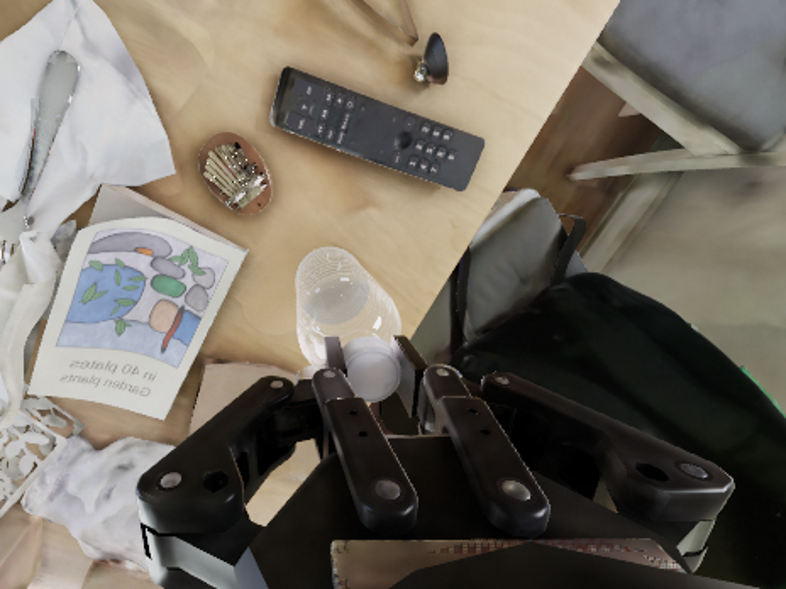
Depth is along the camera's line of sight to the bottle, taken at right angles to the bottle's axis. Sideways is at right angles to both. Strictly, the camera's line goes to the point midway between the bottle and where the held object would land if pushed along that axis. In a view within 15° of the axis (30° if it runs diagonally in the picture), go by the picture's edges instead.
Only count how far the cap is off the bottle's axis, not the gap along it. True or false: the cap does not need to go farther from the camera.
False
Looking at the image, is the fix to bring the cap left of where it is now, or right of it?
The fix is to bring it left.
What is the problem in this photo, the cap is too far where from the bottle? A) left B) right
B
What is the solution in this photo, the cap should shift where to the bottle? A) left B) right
A
